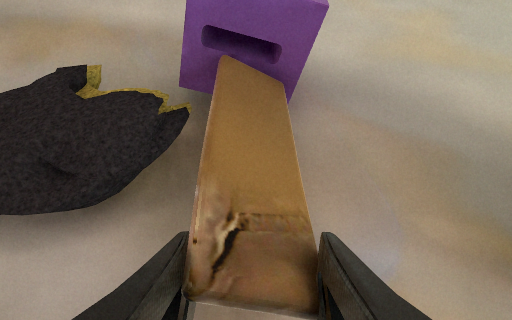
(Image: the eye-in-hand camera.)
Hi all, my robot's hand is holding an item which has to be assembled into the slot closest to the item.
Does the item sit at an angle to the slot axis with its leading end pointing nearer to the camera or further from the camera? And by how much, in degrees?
6° further
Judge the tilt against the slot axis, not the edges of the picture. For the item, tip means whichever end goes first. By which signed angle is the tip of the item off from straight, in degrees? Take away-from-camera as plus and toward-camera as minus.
+6°
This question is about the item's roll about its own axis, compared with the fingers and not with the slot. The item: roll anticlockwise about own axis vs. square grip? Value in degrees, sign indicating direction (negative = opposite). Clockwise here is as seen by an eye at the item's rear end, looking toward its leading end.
-28
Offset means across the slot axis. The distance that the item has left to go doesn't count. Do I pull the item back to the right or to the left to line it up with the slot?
left
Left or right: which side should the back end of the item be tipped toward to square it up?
Left
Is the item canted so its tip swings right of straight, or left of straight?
Left
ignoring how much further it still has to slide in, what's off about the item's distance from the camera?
it's too far
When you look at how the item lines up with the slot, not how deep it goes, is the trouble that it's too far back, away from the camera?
Yes
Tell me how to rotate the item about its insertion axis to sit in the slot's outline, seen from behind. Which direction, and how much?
Counterclockwise, 13 degrees
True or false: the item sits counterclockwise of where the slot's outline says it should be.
False.
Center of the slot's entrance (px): (241, 45)
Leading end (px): (251, 73)
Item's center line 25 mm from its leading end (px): (252, 92)
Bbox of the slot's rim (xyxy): [199, 23, 284, 65]
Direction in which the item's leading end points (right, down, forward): [-0.03, -0.66, 0.75]
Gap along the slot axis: 5.0 mm
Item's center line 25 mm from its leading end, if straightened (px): (250, 96)
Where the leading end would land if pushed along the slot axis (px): (252, 69)
